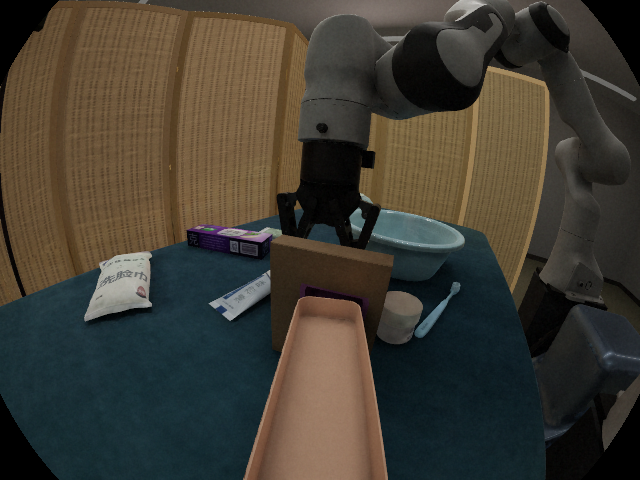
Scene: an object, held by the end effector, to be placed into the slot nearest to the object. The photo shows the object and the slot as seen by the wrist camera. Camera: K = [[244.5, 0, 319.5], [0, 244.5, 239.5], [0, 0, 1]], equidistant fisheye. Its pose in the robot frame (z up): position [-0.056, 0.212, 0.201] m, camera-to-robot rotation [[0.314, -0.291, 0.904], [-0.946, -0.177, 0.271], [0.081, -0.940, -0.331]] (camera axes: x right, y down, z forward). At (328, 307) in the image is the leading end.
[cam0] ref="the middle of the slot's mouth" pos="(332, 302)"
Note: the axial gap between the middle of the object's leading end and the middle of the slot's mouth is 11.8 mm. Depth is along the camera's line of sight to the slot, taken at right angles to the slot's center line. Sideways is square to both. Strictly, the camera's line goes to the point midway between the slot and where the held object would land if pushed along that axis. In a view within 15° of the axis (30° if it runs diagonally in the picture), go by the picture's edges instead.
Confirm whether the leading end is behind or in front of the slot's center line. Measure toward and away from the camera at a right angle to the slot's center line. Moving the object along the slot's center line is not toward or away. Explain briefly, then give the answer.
Leading end at (328, 307), slot at (332, 302)
Gap along the axis ≈ 11.8 mm
Pushed straight in, it lands at (332, 300)
Its miss has a component of 1.9 px toward the viewer
Scale that way ≈ 0.95 px/mm
Offset = 1.9 / 0.95 = 2.0 mm
So: in front
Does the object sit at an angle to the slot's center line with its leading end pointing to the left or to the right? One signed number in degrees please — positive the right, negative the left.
-12
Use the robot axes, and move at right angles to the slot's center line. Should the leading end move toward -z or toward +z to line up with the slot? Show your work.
Move to the right ≈ 1.2 mm, along [0.00, -0.95, -0.30]
Move away from the viewer ≈ 2.0 mm, along [0.00, 0.30, -0.95]
z: 1.2 × -0.3 + 2.0 × -0.95 = -2.3 mm
So: -z
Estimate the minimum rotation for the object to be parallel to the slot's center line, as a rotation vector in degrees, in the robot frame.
[0, -6, -14]
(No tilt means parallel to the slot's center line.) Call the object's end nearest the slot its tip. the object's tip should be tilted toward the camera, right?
yes
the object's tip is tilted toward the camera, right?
no
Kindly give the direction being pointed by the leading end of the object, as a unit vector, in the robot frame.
[0.96, 0.25, -0.10]
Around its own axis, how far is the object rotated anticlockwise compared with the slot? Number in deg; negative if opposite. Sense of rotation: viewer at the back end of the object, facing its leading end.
0
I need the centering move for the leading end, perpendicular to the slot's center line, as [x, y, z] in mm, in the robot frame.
[0.0, -0.5, -2.2]
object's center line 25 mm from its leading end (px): (327, 324)
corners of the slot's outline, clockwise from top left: (305, 285), (363, 299), (359, 318), (304, 304)
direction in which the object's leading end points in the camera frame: [0.06, -0.23, 0.97]
